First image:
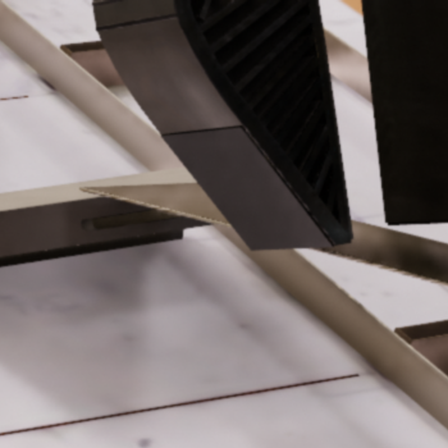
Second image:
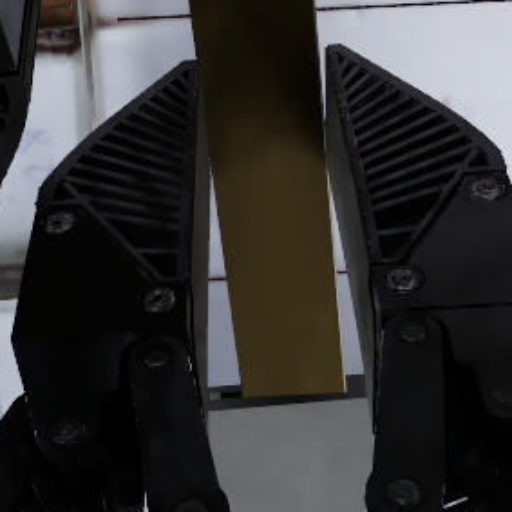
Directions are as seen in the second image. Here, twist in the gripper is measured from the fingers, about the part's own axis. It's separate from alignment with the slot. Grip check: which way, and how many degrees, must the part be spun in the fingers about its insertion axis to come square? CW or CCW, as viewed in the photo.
CCW 5°

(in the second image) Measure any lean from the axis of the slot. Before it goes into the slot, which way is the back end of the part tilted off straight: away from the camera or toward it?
The back end is tilted 8° away from the camera.

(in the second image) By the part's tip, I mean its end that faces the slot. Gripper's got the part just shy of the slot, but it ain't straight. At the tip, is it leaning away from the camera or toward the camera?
Toward

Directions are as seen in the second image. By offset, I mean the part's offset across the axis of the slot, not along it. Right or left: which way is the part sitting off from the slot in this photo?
right

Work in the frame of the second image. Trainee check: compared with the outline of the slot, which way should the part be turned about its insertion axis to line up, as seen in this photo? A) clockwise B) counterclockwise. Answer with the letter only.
B

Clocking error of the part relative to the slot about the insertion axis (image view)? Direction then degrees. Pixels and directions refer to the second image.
CW 5 deg

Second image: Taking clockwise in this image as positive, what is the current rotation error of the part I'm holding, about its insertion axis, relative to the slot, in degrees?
+5°

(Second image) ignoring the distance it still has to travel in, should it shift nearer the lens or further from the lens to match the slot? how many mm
further from the lens, 6 mm
